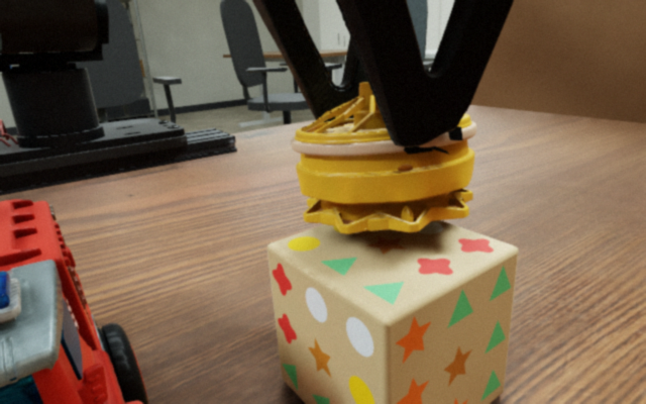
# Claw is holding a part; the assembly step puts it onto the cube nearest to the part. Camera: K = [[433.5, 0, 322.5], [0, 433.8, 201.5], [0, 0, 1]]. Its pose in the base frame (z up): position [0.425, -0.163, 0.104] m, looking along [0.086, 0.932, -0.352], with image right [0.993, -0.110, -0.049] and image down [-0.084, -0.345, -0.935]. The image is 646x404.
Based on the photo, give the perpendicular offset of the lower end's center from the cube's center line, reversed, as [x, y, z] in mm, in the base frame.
[-2.4, -11.8, 0.0]
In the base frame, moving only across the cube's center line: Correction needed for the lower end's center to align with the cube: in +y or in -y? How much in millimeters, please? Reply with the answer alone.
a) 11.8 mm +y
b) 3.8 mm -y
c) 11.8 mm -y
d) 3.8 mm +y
c
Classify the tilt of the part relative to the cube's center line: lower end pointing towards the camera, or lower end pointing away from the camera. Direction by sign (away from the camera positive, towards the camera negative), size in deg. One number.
-5
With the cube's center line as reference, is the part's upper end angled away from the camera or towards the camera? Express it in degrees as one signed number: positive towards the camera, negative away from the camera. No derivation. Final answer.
-5
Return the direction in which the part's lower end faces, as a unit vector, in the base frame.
[0.04, -0.10, -0.99]
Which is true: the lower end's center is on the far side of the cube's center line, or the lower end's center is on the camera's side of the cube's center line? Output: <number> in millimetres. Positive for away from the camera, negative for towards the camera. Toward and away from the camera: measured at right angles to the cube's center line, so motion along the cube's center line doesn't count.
+12.0
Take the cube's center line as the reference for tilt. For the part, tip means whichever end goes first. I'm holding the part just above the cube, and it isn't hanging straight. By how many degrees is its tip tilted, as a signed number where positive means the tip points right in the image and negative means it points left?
4°
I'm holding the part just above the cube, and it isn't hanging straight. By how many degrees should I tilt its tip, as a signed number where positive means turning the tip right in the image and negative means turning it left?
-4°
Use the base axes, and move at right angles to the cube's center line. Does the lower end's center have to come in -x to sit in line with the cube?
Yes
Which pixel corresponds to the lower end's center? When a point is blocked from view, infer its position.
(385, 206)
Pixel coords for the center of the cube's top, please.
(388, 243)
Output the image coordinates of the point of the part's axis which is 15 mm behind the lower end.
(382, 156)
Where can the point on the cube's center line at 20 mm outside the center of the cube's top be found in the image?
(388, 174)
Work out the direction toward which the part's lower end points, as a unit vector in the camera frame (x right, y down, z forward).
[0.10, 0.96, 0.26]
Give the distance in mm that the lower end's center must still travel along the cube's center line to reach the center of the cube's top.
6.2 mm
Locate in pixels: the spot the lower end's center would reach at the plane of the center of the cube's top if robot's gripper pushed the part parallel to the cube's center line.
(385, 226)
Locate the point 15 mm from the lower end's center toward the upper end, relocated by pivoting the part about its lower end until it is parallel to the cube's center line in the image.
(386, 157)
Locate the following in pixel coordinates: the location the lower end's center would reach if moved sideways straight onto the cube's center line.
(388, 223)
